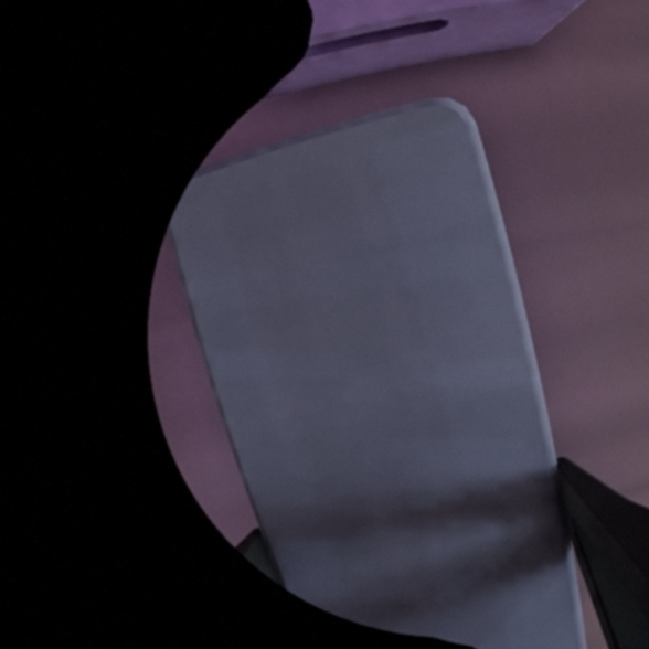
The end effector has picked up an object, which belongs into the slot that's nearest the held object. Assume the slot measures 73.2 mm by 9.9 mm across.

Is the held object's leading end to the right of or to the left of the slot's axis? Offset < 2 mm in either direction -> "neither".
neither
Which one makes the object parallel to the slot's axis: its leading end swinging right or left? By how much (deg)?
right, 1.4 degrees
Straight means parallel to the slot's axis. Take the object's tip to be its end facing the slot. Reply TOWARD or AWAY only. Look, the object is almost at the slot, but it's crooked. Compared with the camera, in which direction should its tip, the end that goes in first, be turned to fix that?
TOWARD
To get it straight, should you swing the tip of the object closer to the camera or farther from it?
closer
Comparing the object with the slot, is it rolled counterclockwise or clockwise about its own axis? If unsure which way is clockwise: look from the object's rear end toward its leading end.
counterclockwise
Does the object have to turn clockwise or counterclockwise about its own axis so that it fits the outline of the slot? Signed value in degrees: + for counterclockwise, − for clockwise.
-4.7
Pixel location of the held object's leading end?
[304, 134]
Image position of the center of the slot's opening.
[285, 57]
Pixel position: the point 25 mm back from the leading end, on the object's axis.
[333, 244]
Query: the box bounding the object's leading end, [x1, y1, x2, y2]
[167, 91, 449, 181]
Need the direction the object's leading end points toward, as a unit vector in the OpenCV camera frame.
[-0.26, -0.96, -0.12]
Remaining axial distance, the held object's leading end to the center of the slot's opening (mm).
18.2 mm
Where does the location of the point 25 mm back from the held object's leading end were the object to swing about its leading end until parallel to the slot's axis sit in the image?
[330, 244]
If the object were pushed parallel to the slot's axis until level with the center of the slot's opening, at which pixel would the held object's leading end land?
[287, 57]
